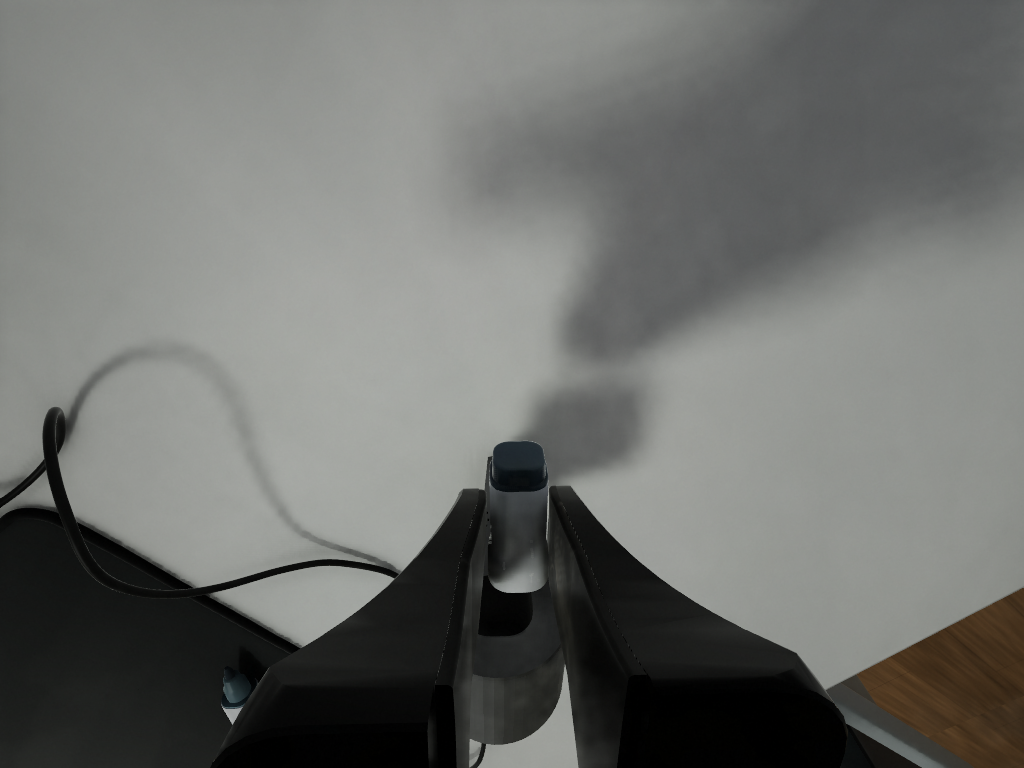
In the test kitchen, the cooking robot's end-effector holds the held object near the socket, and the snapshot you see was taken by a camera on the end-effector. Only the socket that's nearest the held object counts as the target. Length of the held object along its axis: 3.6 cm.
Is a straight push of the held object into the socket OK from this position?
No. Tilt the held object's back end 2° nearer to the camera, pivoting on its leading end. Shift the held object 5.0 mm to the left. Then guide it straight in.
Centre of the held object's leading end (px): (517,567)
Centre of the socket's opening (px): (498,603)
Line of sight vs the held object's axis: 41°
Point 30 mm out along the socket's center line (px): (498,525)
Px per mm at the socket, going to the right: 3.6
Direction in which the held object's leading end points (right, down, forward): [0.00, 0.89, 0.45]
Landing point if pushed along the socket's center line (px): (516,603)
